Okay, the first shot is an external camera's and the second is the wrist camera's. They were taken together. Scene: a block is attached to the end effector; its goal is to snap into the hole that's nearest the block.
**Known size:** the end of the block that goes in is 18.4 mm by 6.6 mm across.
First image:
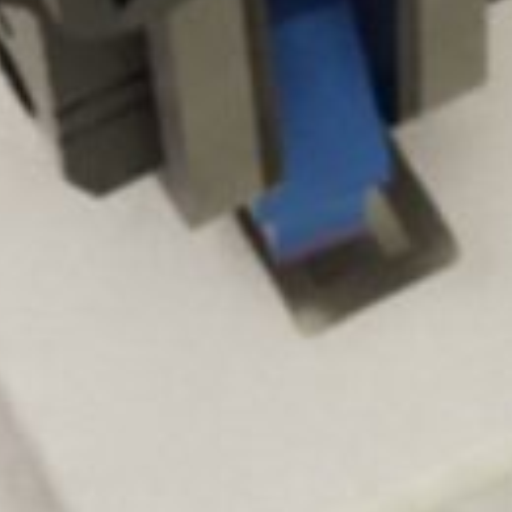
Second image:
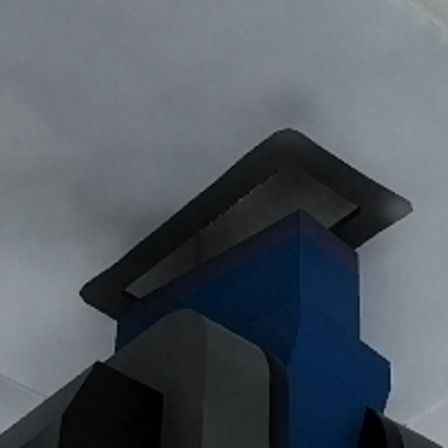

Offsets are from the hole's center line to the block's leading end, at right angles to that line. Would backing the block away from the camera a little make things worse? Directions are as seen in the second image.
Yes
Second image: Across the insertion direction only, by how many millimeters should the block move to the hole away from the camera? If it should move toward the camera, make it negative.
-2 mm
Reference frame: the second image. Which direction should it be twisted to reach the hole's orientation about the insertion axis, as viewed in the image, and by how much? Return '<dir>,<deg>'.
counterclockwise,7
